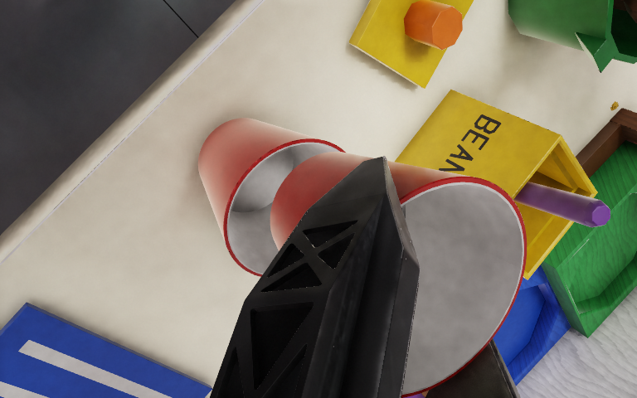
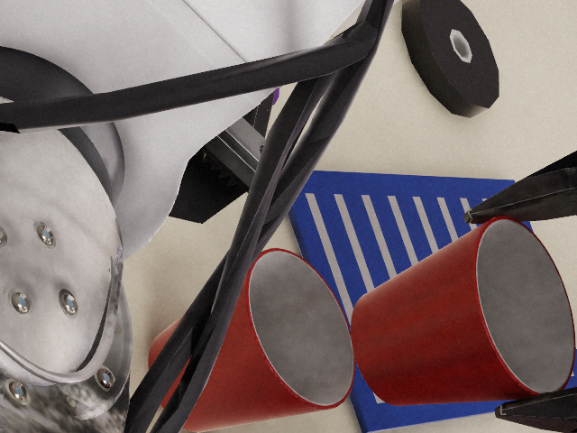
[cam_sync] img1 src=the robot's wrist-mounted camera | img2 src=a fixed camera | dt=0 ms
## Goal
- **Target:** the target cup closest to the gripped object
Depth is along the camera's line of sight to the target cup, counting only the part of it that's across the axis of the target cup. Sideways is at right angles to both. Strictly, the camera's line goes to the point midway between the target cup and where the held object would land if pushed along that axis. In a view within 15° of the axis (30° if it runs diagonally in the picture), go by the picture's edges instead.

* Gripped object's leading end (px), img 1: [325, 209]
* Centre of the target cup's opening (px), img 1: [296, 212]
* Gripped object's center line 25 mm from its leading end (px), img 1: [372, 246]
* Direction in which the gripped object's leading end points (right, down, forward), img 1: [-0.46, -0.35, 0.81]
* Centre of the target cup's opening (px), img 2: [302, 327]
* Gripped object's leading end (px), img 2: [385, 348]
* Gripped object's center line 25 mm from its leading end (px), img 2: [454, 327]
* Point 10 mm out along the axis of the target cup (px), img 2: [327, 316]
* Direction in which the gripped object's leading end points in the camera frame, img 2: [-0.78, 0.28, 0.56]
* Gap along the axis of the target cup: 30 mm
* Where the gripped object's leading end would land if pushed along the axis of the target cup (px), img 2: [308, 382]
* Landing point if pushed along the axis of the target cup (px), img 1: [279, 170]

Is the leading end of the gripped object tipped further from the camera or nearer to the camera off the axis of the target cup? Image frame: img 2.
Further

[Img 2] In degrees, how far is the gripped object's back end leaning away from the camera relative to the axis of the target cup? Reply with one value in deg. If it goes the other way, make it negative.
-2

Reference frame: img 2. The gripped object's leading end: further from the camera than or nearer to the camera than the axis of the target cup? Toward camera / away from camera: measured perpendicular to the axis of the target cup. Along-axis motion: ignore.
Nearer

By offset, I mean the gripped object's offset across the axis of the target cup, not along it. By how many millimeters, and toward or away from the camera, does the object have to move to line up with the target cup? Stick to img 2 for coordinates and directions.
10 mm away from the camera.

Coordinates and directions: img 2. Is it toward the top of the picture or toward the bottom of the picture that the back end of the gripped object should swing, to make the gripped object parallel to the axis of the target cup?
Up

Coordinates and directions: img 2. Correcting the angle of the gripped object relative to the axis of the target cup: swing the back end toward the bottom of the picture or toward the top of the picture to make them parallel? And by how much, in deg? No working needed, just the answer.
6° up
